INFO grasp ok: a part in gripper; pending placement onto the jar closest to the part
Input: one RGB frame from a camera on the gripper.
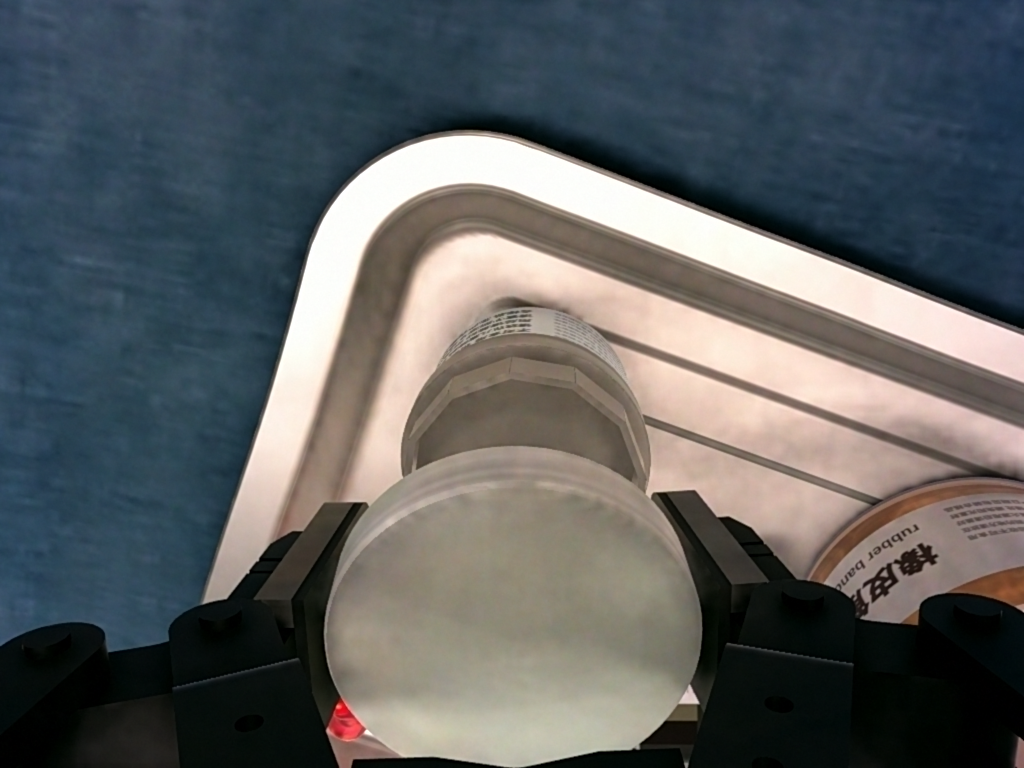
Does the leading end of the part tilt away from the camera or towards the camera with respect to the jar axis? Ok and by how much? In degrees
Towards, 5°
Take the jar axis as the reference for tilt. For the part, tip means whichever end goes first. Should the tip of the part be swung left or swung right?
It should be swung right.
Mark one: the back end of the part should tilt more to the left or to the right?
left
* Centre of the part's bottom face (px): (512, 599)
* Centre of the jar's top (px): (522, 488)
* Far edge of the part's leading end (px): (498, 731)
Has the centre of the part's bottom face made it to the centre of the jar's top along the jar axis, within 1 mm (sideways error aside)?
No
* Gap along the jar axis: 37.6 mm
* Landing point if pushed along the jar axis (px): (523, 488)
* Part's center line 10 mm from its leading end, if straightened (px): (508, 640)
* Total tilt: 7°
